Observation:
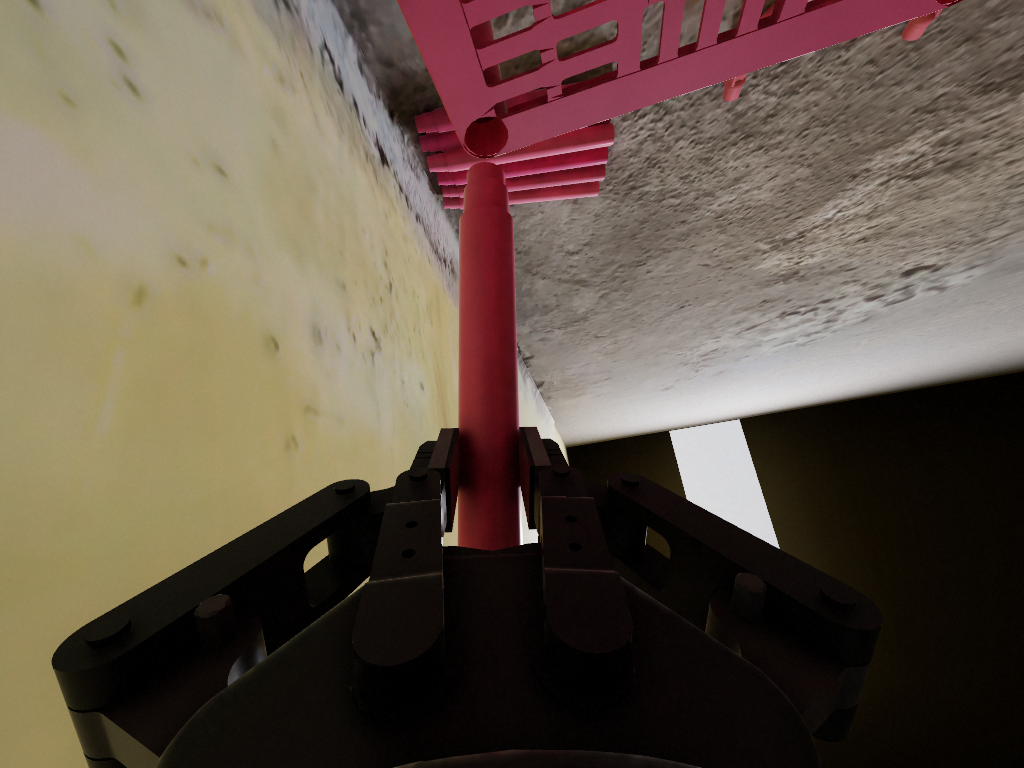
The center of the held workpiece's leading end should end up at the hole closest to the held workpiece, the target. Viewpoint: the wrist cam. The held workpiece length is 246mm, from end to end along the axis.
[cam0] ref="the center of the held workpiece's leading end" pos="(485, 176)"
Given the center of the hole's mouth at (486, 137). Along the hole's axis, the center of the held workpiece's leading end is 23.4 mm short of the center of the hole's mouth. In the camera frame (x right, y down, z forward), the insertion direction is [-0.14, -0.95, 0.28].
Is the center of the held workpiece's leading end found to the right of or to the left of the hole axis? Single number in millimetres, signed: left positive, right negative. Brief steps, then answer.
Leading end at (485, 176), hole at (486, 137)
Gap along the axis ≈ 23.4 mm
Pushed straight in, it lands at (479, 138)
Its miss has a component of 6.7 px left
Scale that way ≈ 2.06 px/mm
Offset = 6.7 / 2.06 = 3.3 mm
So: 3.3

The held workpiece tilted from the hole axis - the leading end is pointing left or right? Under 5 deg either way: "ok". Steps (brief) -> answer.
Leading end at (485, 176)
50 mm back along its center line: (487, 274)
If it were straight, that would be at (500, 268)
The difference has a component of 14.0 px left
At about 2.28 px/mm, that's 14.0 / 2.28 = 6.1 mm
Its tail end leans asin(6.1 / 50) = 7° that way, so its leading end points right
So: Right

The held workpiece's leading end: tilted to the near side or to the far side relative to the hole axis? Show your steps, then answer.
If it were straight, the held workpiece would be seen about 46° from end-on
It's seen about 50° from end-on
Its tail end leans 50 - 46 = 4° to the far side, so its leading end points to the near side
So: Near side

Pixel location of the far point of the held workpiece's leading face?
(488, 189)

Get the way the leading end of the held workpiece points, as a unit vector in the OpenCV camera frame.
[-0.02, -0.98, 0.22]

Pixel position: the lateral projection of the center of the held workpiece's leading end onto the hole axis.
(492, 175)
